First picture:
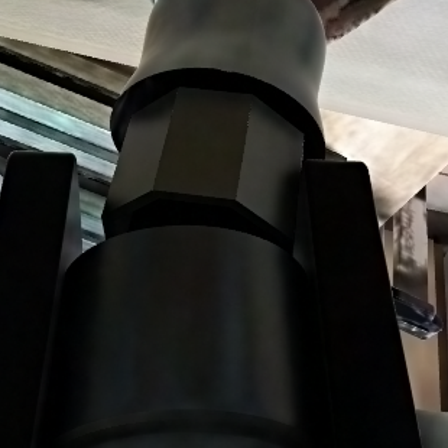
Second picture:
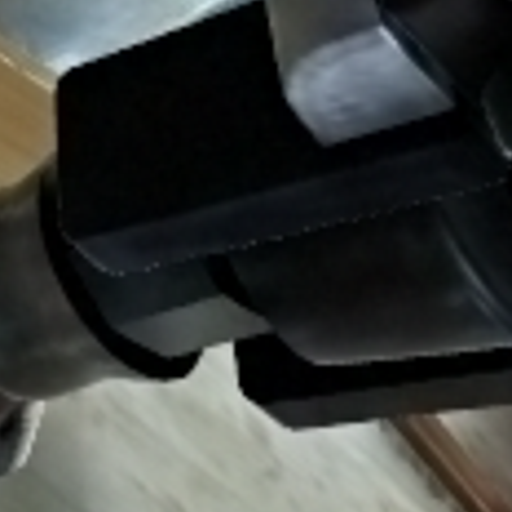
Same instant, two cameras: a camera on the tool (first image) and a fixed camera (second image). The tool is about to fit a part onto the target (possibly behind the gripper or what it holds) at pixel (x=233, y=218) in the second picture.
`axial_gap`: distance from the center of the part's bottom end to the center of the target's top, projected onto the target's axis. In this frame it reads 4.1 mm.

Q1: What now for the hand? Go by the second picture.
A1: Swing the part's tail end 5° up in the image and 8° towards the camera, pivoting on its leading end. Shift the part 1.6 mm up in the image and 1.6 mm away from the camera. Then guide it straight on.
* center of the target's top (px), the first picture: [196, 250]
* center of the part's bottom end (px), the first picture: [186, 294]
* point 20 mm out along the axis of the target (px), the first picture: [157, 443]
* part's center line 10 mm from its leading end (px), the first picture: [184, 389]
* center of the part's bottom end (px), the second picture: [268, 224]
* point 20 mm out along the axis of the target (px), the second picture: [415, 154]
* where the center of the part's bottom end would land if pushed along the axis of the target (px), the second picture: [234, 235]
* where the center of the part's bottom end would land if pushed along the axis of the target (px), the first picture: [193, 260]

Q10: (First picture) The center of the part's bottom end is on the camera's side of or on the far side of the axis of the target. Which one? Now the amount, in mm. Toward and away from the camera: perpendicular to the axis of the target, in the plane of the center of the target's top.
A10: far side, 2.3 mm

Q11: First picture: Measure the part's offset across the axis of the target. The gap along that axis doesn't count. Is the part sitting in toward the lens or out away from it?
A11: out
